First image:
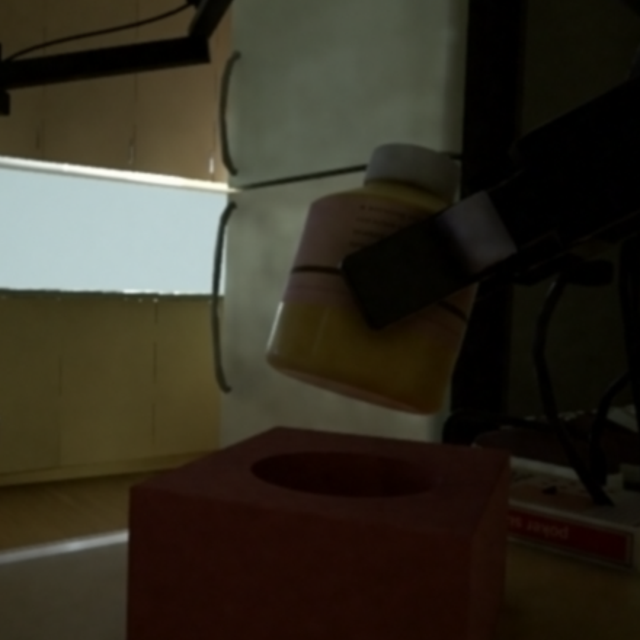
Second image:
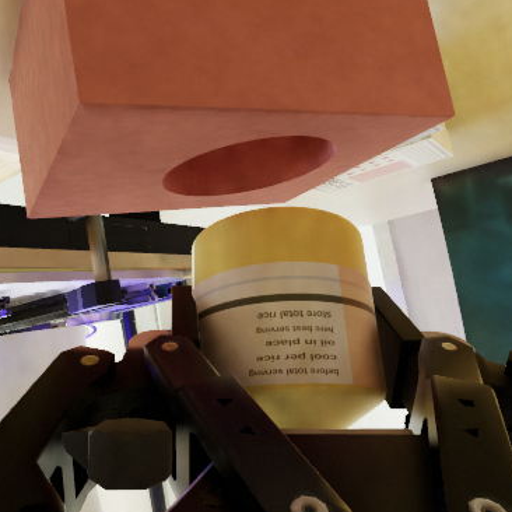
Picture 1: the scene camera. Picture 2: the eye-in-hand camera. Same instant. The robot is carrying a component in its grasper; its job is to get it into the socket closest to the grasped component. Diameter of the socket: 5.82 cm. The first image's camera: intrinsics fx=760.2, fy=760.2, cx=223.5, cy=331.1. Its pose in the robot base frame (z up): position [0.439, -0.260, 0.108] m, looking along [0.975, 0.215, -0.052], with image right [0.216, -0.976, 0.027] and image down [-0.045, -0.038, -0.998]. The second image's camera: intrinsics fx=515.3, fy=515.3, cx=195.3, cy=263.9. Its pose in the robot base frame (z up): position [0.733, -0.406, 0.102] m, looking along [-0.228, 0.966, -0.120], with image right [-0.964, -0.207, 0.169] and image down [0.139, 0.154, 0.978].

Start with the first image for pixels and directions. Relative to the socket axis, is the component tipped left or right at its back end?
Right
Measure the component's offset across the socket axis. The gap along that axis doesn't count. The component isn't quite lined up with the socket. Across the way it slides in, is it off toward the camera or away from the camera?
toward
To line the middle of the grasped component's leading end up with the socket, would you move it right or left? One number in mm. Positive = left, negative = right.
0.4
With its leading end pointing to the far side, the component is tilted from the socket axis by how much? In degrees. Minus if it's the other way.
-11
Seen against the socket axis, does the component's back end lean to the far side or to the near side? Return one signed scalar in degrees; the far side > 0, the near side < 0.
11
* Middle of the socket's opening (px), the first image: (344, 471)
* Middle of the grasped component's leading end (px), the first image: (348, 392)
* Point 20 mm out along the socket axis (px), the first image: (346, 407)
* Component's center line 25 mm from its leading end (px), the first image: (372, 313)
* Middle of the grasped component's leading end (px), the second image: (274, 241)
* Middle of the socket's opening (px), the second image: (248, 170)
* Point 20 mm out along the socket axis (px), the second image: (259, 228)
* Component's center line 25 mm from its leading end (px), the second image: (280, 314)
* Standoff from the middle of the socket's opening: 25.2 mm
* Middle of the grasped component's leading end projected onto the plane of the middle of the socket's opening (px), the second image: (260, 168)
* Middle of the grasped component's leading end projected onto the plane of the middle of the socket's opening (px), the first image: (345, 475)
